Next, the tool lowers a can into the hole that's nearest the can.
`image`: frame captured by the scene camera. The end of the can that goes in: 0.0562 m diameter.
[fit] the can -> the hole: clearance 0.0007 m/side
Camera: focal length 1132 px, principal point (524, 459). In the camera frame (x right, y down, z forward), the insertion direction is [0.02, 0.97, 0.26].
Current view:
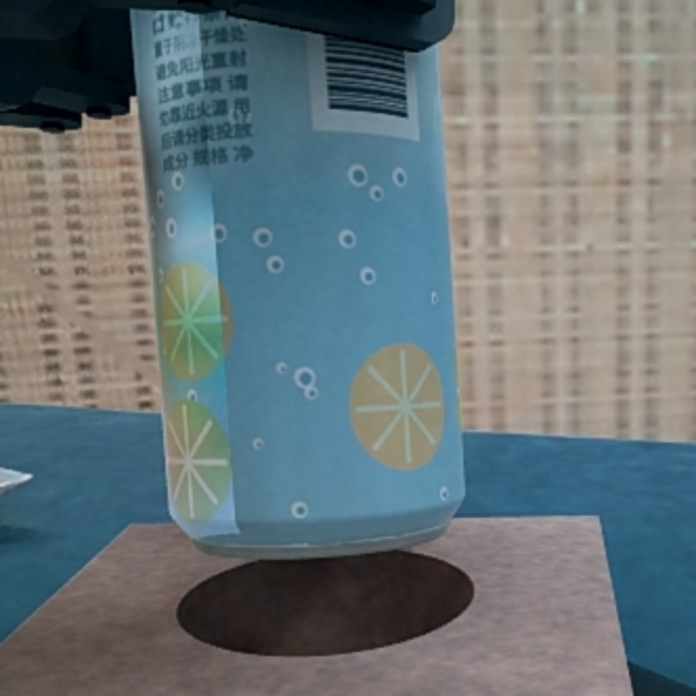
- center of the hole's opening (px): (328, 595)
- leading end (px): (322, 538)
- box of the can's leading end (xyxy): [192, 521, 449, 560]
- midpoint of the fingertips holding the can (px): (360, 34)
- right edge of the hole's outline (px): (473, 583)
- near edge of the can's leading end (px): (324, 559)
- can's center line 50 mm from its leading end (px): (308, 279)
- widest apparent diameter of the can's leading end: 257 px
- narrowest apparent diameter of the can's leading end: 36 px
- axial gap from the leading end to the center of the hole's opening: 11.7 mm
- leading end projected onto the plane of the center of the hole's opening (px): (326, 595)

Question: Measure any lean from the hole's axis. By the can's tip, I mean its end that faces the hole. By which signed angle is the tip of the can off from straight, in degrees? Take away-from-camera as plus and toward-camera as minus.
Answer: -10°

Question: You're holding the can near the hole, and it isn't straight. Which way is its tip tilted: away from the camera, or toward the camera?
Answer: toward
